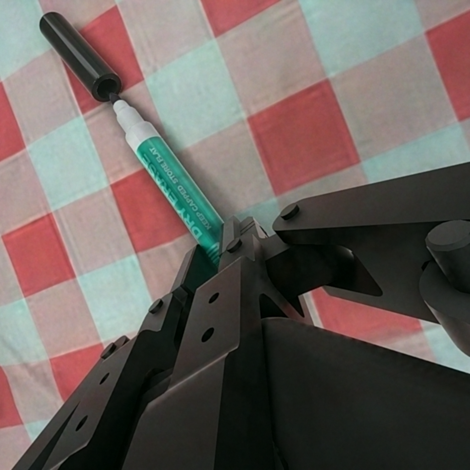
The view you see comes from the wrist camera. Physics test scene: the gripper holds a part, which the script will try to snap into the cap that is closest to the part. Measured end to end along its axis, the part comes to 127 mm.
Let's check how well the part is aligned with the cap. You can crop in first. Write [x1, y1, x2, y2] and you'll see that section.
[60, 40, 160, 140]
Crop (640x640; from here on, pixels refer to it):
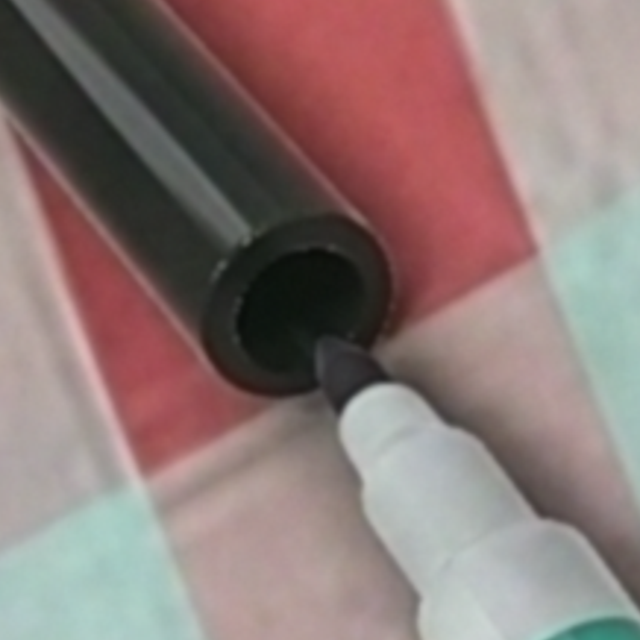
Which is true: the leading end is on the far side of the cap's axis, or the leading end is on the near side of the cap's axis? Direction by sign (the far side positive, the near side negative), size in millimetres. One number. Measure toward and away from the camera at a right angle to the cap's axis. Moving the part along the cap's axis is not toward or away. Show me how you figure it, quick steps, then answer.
Leading end at [325, 342], cap at [302, 312]
Gap along the axis ≈ 1.7 mm
Pushed straight in, it lands at [312, 327]
Its miss has a component of 17.5 px to the far side
Scale that way ≈ 10.03 px/mm
Offset = 17.5 / 10.03 = 1.7 mm
Final answer: +1.7
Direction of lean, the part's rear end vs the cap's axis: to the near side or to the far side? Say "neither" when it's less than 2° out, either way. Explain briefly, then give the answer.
If it were straight, the part would be seen about 51° from end-on
It's seen about 47° from end-on
Its rear end leans 51 - 47 = 4° to the near side, so its leading end points to the far side
Final answer: near side
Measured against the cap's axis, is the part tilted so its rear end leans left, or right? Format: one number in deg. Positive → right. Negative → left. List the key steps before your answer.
Leading end at [325, 342]
20 mm back along its center line: [461, 531]
If it were straight, that would be at [484, 528]
The difference has a component of 19.3 px left
At about 12.94 px/mm, that's 19.3 / 12.94 = 1.5 mm
Its rear end leans asin(1.5 / 20) = 4° that way, so its leading end points right
Final answer: -4
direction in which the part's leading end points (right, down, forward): [-0.59, -0.80, 0.14]
